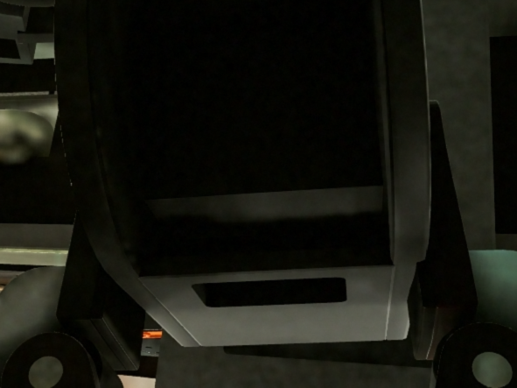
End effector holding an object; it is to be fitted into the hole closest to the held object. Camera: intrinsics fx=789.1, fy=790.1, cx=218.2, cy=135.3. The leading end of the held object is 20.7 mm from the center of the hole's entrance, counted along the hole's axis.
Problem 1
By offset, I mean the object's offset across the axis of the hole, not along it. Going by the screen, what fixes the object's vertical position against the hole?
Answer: Bring it higher
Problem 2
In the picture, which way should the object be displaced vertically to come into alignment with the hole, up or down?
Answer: Up
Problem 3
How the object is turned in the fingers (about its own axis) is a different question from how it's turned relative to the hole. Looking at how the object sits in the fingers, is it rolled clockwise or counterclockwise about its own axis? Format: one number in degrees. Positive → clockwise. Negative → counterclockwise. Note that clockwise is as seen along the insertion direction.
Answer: -0.8
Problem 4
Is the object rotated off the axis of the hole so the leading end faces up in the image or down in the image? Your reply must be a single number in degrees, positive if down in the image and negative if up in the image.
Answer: 0.9
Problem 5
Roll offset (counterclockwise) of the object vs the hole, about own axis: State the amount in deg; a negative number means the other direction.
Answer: 6.7
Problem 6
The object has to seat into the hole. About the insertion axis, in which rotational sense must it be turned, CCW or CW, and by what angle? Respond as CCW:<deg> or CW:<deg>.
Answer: CW:6.7
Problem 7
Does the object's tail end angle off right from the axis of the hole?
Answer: Yes
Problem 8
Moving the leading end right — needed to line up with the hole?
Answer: Yes
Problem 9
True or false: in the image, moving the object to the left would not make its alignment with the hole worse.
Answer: False
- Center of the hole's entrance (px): (331, 254)
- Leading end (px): (287, 235)
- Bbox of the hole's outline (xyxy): [222, 158, 438, 368]
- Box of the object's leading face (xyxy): [181, 131, 407, 348]
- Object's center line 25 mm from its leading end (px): (276, 191)
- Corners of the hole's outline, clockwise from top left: (242, 159), (438, 158), (438, 368), (222, 353)
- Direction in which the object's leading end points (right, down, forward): [0.16, 0.43, 0.89]
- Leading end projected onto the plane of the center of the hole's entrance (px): (305, 261)
